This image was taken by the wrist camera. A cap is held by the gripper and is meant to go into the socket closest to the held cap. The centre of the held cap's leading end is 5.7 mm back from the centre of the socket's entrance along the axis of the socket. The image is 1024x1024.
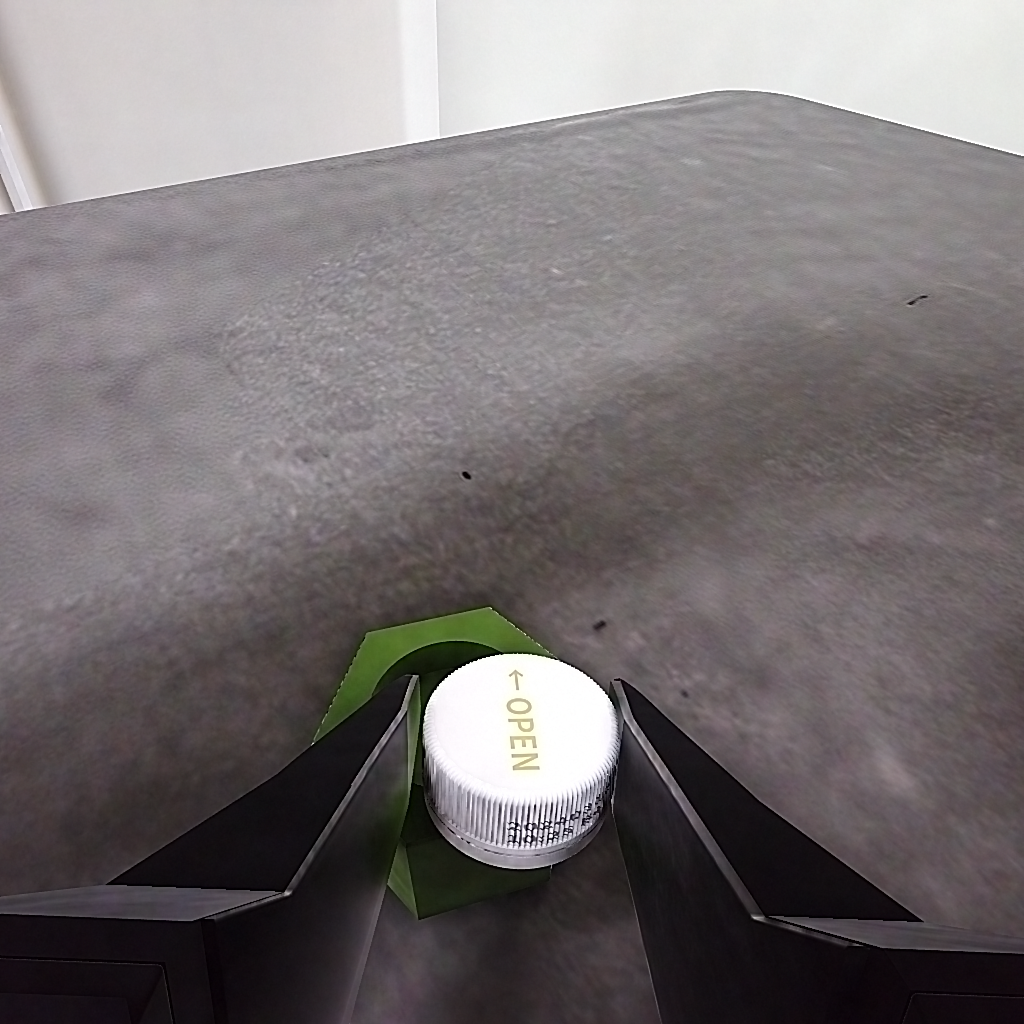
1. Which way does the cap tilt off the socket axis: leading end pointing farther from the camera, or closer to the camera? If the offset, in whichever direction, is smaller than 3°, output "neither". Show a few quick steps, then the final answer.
Leading end at x=516, y=783
10 mm back along its center line: x=520, y=740
If it were straight, that would be at x=518, y=751
The difference has a component of 11.6 px farther from the camera
At about 5.93 px/mm, that's 11.6 / 5.93 = 2.0 mm
Its back end leans asin(2.0 / 10) = 12° that way, so its leading end points closer to the camera
So: Closer

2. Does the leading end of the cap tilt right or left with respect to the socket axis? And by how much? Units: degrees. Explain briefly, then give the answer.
Leading end at x=516, y=783
10 mm back along its center line: x=520, y=740
If it were straight, that would be at x=518, y=751
The difference has a component of 2.9 px right
At about 6.52 px/mm, that's 2.9 / 6.52 = 0.4 mm
Its back end leans asin(0.4 / 10) = 2° that way, so its leading end points left
So: Left, 2°

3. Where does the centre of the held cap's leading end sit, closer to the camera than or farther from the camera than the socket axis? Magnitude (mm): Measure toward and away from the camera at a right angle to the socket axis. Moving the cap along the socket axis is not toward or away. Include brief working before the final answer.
Leading end at x=516, y=783, socket at x=453, y=708
Gap along the axis ≈ 5.7 mm
Pushed straight in, it lands at x=515, y=800
Its miss has a component of 93.3 px closer to the camera
Scale that way ≈ 5.21 px/mm
Offset = 93.3 / 5.21 = 17.9 mm
So: Closer, 17.9 mm
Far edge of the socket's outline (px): x=454, y=640
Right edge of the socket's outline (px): x=538, y=706
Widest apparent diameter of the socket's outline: 171 px
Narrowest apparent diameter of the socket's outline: 147 px
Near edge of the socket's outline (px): x=451, y=789
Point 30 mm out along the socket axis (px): x=446, y=601
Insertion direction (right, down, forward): [-0.02, 0.74, 0.67]
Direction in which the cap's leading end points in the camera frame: [-0.06, 0.86, 0.51]
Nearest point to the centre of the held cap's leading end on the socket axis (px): x=452, y=690
